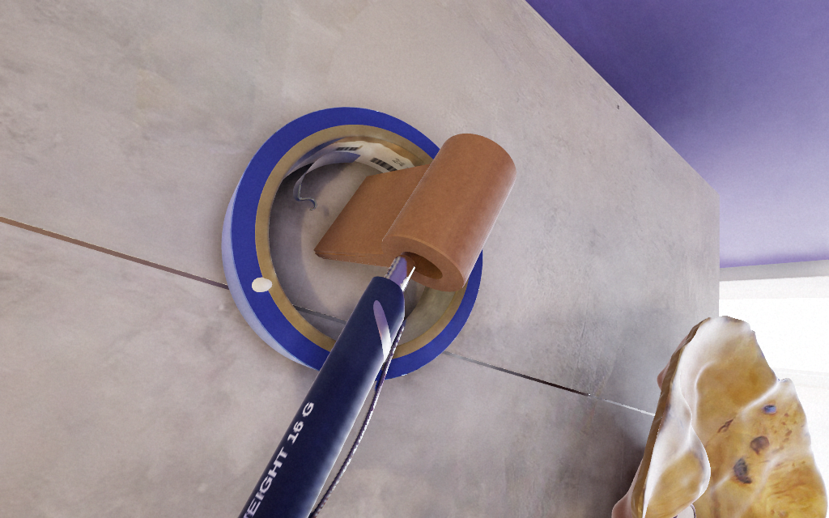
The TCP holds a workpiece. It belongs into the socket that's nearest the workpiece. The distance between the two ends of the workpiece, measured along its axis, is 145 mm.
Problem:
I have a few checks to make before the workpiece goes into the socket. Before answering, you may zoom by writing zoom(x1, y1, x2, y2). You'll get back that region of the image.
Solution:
zoom(310, 190, 520, 400)
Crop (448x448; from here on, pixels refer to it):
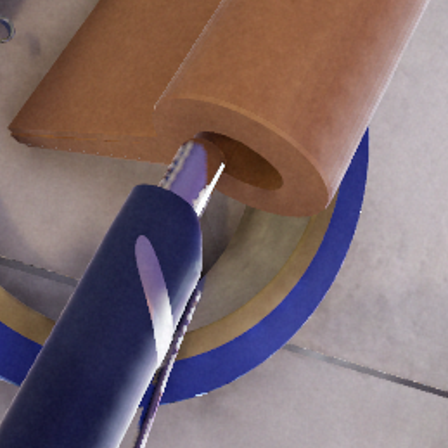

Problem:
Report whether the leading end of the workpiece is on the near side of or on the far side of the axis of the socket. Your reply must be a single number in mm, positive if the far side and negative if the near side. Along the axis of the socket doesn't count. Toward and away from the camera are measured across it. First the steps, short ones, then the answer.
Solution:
Leading end at (207, 148), socket at (238, 161)
Gap along the axis ≈ 2.0 mm
Pushed straight in, it lands at (214, 136)
Its miss has a component of 10.0 px to the near side
Scale that way ≈ 3.14 px/mm
Offset = 10.0 / 3.14 = 3.2 mm
=> -3.2

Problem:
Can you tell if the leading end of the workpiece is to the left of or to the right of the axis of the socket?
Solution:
left

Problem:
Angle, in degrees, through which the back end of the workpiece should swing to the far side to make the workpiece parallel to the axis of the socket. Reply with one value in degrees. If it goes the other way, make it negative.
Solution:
7

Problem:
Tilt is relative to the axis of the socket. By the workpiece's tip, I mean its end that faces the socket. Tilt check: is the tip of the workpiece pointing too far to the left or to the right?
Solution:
left

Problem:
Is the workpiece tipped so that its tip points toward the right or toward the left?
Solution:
Its tip points toward the left.

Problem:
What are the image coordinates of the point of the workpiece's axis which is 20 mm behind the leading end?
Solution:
(137, 282)

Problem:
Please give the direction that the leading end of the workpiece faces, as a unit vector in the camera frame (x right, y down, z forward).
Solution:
[0.39, -0.76, 0.52]
